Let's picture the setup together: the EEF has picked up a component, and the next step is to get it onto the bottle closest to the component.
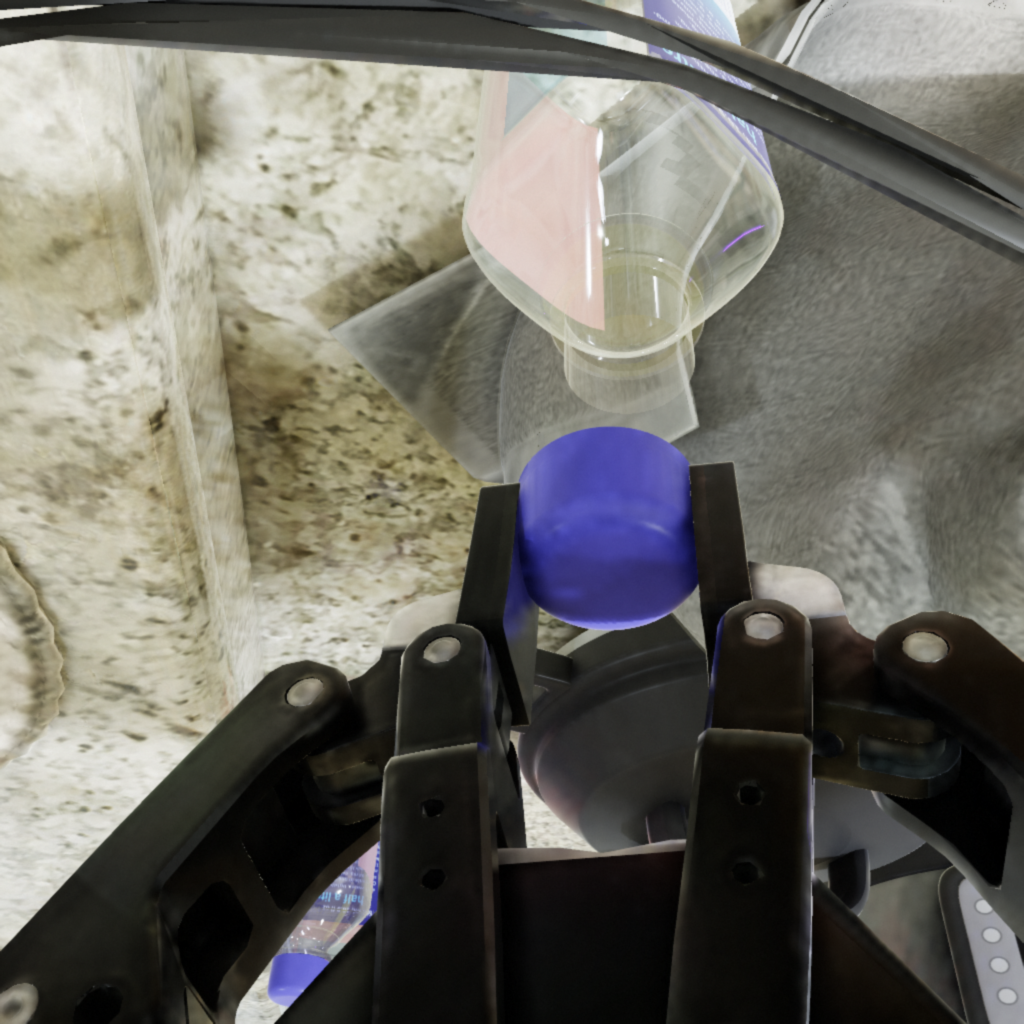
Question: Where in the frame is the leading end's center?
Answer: x=606, y=495

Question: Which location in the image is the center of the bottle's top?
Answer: x=629, y=366

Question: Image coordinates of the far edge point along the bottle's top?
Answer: x=630, y=414

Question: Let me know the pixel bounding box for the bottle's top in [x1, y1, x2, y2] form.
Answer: [563, 314, 695, 414]

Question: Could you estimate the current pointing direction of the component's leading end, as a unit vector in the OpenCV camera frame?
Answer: [0.03, -0.69, 0.72]

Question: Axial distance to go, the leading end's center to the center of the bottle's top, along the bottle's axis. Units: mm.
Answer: 33.7 mm

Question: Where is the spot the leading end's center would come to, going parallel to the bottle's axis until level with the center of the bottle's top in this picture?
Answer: x=603, y=367

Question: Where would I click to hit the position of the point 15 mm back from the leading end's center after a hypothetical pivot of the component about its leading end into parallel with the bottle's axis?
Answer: x=607, y=563

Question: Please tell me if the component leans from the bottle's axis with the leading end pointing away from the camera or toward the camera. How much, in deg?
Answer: 5.5° away

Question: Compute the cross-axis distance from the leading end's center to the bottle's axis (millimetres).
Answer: 5.0
